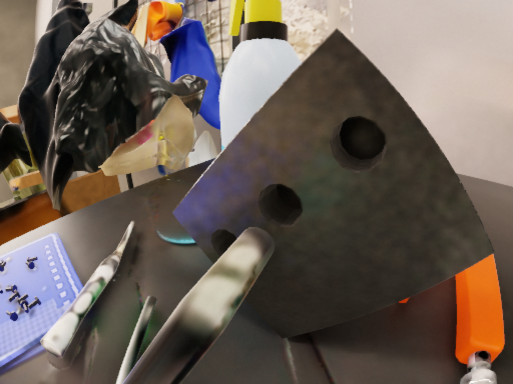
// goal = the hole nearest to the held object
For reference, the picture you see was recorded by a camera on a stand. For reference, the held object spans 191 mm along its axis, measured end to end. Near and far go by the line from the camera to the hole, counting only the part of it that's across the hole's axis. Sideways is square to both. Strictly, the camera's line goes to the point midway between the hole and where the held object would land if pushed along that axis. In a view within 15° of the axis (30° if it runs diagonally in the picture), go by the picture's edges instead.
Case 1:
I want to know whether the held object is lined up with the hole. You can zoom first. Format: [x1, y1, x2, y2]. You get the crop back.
[140, 130, 330, 320]
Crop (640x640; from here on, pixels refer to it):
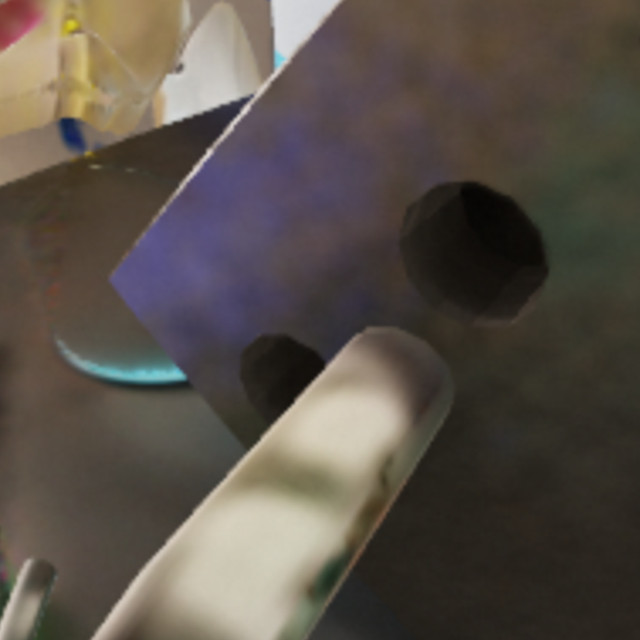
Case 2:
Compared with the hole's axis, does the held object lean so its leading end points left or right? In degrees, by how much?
left, 4 degrees
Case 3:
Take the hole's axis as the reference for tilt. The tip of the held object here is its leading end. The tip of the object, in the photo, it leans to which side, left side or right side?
left
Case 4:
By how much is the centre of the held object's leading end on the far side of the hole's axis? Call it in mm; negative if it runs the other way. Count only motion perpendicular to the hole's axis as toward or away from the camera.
1.6
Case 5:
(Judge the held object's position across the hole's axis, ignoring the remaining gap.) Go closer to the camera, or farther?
Closer.
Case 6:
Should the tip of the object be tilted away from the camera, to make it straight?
Yes
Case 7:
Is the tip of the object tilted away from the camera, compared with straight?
No
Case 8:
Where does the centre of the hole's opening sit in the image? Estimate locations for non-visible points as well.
(471,257)
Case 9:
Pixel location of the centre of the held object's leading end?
(399,376)
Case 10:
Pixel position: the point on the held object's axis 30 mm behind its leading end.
(206,619)
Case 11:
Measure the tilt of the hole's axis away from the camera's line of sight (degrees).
34 degrees
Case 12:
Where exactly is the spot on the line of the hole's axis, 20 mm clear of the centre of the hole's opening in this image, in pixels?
(381,346)
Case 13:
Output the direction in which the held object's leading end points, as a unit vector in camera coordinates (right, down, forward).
[0.44, -0.43, 0.79]
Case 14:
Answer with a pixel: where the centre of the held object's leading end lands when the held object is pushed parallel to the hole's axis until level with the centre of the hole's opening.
(483,285)
